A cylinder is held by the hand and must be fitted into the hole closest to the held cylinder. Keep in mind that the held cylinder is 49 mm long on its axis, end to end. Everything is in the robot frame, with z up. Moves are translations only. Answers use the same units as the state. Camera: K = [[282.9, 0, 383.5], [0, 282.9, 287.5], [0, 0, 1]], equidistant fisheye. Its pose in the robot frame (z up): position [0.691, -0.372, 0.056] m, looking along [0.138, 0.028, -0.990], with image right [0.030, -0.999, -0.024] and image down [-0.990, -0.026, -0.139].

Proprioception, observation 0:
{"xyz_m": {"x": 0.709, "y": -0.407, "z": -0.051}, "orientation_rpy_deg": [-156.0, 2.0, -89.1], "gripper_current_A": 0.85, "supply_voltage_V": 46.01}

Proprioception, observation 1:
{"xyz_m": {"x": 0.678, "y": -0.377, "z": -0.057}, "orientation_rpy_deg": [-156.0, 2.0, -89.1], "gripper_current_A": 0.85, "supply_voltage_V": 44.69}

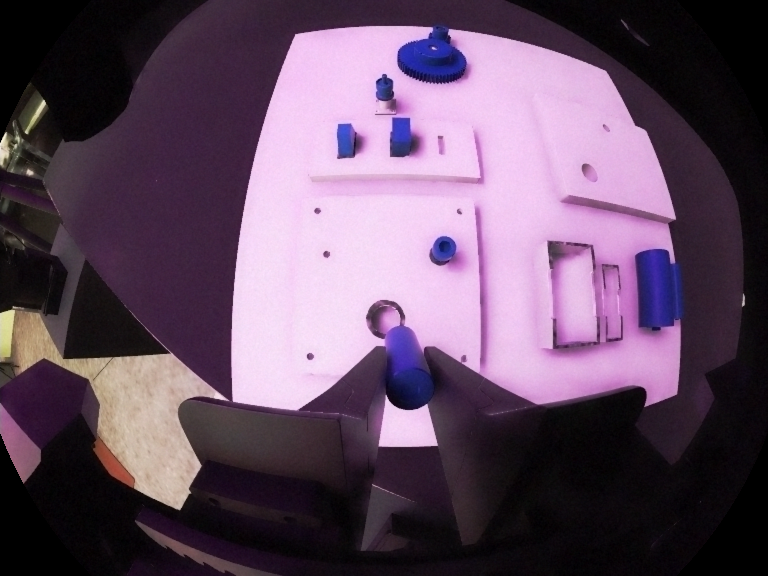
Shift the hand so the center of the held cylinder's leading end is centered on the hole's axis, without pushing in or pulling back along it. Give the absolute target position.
{"x": 0.689, "y": -0.369, "z": -0.057}
